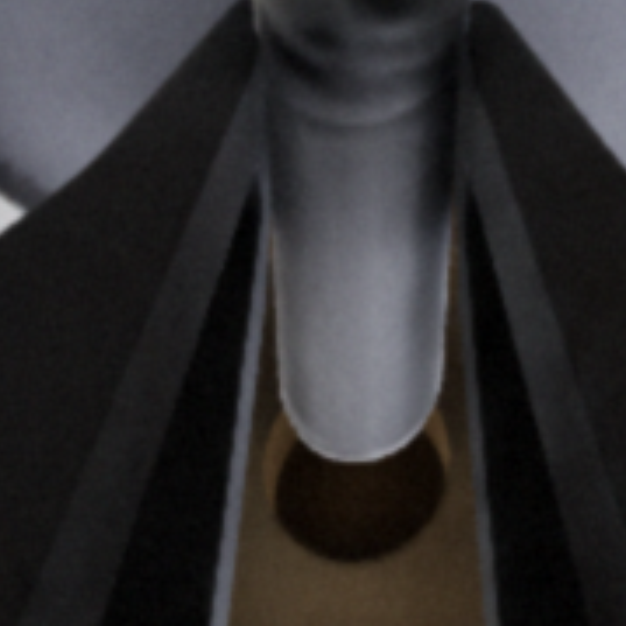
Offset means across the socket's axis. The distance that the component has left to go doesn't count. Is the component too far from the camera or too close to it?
Too far from the camera, by 4 mm.

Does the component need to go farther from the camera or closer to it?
Closer to the camera, by 4 mm.

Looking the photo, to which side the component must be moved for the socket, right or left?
Left

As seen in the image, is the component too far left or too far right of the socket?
Too far right

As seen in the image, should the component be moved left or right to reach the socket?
Left

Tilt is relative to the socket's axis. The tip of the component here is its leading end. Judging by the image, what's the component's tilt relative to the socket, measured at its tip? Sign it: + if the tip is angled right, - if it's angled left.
-3°

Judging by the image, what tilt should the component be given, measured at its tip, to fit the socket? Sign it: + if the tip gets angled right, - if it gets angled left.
3°

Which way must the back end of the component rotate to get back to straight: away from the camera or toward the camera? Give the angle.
Toward the camera, 16°

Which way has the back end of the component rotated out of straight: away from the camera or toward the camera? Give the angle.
Away from the camera, 16°

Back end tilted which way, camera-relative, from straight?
Away from the camera.
